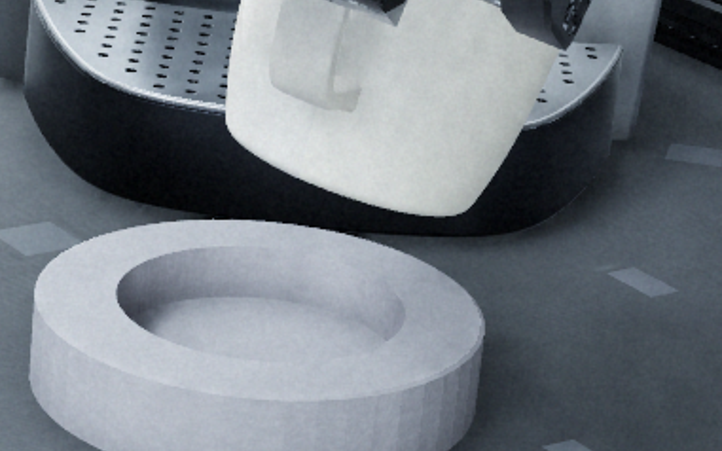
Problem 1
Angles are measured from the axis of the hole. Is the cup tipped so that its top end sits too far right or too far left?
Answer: right
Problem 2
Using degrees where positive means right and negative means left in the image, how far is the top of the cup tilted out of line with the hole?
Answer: 14°
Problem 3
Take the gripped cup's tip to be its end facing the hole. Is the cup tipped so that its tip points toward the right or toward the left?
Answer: Its tip points toward the left.
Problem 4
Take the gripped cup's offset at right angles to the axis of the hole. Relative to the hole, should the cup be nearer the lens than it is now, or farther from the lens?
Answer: Farther
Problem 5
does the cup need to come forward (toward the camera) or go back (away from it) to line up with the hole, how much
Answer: back, 10.1 mm
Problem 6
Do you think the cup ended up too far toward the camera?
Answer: Yes
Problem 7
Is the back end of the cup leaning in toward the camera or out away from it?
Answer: away
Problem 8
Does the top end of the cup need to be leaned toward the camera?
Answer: Yes
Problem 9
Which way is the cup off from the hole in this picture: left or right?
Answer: right
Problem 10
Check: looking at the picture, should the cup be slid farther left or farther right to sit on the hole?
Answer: Farther left
